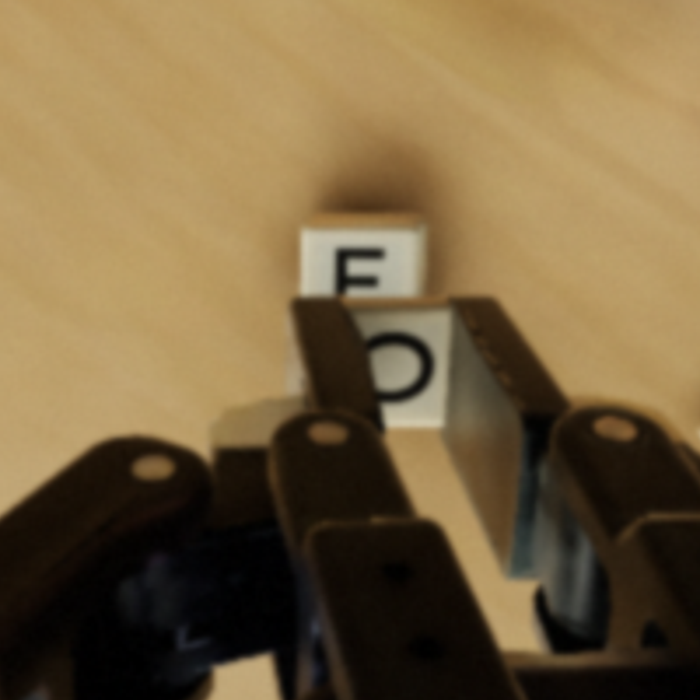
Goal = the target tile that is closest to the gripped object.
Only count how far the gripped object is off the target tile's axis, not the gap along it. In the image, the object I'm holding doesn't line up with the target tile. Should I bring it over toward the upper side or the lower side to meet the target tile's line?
upper
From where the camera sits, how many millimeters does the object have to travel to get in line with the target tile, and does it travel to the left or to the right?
2 mm, to the left
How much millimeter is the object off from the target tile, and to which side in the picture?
2 mm to the right
